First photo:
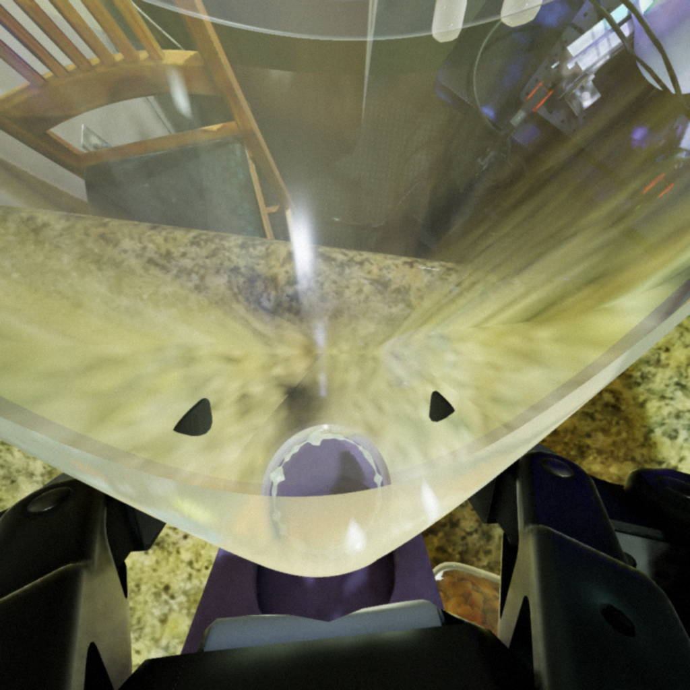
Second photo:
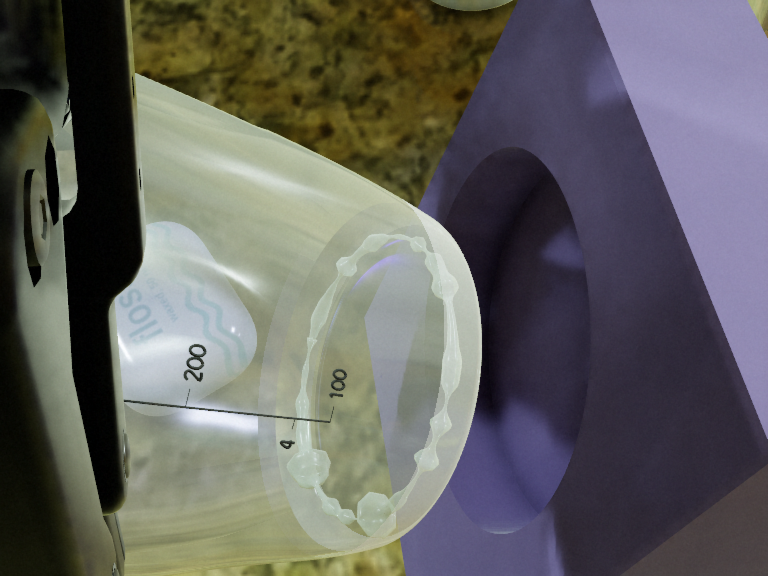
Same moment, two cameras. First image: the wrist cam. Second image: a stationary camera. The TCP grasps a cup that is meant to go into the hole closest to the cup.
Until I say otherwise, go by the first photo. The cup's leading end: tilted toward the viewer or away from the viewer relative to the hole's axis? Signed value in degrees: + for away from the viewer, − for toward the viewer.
15
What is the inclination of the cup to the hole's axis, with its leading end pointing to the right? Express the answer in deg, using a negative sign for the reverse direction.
1
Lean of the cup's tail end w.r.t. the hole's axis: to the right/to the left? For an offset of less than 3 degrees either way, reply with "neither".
neither
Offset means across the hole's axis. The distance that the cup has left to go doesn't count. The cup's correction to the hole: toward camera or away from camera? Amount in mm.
Toward camera, 16 mm.
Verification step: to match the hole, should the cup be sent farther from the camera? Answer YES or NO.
NO
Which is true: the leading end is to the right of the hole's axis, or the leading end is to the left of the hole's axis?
Right
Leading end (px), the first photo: (327, 487)
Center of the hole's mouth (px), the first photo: (326, 538)
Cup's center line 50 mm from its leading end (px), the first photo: (325, 441)
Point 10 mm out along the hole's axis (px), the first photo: (326, 526)
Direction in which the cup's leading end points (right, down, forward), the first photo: [-0.03, 0.77, 0.64]
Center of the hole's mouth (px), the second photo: (492, 339)
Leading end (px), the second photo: (388, 379)
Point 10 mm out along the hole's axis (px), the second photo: (444, 337)
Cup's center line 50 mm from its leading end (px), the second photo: (149, 335)
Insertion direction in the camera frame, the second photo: [0.95, 0.05, 0.32]
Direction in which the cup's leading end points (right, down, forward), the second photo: [0.84, 0.20, 0.50]
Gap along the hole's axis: 16 mm
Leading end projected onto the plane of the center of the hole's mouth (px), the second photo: (462, 380)
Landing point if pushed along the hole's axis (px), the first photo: (327, 505)
